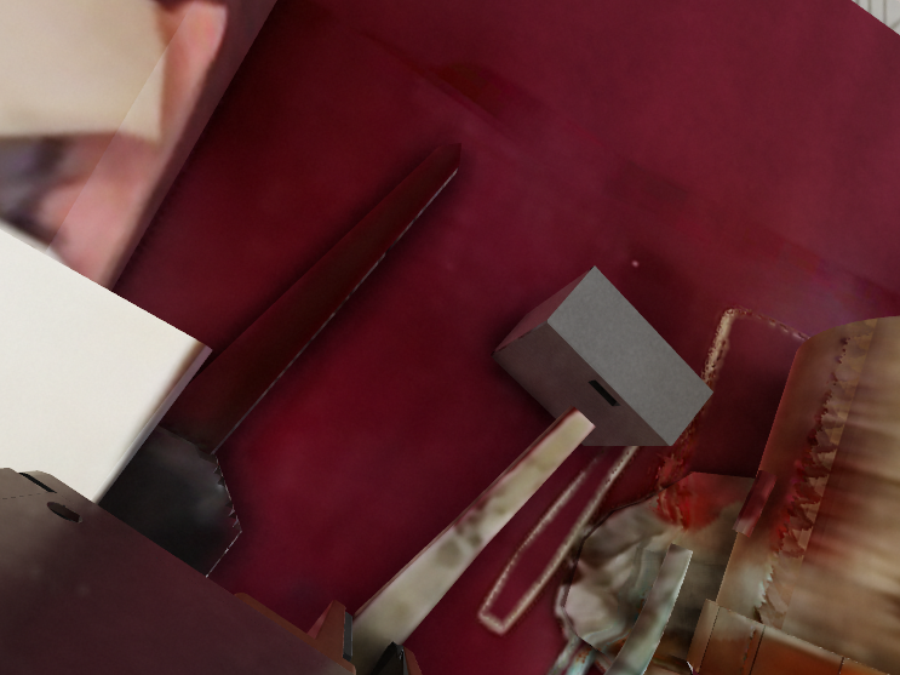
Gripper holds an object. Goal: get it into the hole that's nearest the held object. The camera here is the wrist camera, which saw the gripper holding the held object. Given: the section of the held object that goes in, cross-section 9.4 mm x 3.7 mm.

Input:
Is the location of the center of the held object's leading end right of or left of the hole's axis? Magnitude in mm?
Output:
0.6 mm left
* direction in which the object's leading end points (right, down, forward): [0.68, -0.73, -0.08]
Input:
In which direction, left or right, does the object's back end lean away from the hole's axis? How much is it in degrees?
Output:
4° left
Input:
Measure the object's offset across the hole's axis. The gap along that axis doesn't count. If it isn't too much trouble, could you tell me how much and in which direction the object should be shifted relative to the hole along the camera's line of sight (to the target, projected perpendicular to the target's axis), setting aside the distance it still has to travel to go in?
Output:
1.7 mm toward the camera
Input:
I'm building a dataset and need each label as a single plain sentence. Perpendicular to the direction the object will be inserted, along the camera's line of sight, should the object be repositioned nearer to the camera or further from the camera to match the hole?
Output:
It should be repositioned nearer to the camera.
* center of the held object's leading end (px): (583, 415)
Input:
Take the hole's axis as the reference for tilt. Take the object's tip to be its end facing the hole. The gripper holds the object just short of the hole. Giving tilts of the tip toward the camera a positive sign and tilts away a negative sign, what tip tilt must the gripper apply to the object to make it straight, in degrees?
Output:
-14°
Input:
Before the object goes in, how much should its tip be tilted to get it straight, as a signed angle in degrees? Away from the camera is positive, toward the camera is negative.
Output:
+14°
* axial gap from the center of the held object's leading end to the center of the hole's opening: 8.5 mm
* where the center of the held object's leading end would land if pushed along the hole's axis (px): (601, 393)
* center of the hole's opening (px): (604, 393)
